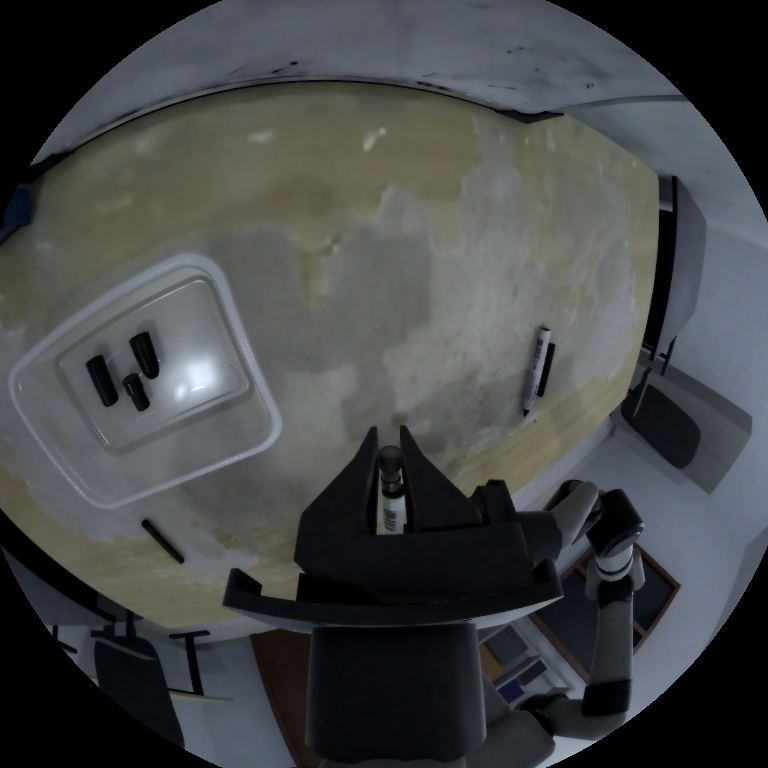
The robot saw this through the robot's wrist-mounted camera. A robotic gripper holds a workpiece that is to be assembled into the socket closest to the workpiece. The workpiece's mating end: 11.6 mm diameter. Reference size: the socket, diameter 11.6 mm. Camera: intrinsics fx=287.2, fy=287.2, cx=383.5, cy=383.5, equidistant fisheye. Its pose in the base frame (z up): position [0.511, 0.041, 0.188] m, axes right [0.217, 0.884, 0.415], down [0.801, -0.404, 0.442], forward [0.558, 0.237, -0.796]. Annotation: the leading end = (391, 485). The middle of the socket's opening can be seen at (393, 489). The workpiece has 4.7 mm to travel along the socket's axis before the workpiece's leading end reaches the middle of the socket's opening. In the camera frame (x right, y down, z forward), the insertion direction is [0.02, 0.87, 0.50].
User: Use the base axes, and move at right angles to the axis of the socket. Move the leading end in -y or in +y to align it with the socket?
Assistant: +y
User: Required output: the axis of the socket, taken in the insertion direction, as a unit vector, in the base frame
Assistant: [0.98, -0.22, 0.00]
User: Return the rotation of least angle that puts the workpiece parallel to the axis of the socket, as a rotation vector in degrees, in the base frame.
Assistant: [2, 8, 3]
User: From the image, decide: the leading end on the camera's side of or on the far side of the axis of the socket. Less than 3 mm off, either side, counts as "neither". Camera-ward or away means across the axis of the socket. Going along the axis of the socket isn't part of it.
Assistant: neither
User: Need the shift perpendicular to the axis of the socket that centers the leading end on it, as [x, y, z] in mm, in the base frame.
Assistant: [0.3, 1.5, 0.3]
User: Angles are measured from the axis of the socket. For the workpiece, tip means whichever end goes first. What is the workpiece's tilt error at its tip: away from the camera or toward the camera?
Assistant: The tip is off by 9° toward the camera.
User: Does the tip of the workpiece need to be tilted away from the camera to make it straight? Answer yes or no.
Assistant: yes
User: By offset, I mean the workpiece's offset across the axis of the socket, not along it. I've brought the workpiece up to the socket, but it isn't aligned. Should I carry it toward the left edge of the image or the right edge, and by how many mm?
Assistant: The right edge, 1.5 mm
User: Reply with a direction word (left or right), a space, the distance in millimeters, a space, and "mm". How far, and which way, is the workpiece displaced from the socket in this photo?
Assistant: left 1.5 mm
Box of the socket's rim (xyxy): [383, 482, 403, 497]
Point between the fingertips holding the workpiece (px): (388, 433)
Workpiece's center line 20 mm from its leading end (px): (390, 457)
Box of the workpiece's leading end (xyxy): [381, 479, 400, 491]
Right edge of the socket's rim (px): (403, 489)
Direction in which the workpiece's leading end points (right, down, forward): [0.03, 0.93, 0.36]
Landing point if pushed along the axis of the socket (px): (391, 490)
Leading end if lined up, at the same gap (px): (393, 484)
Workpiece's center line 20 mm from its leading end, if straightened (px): (390, 461)
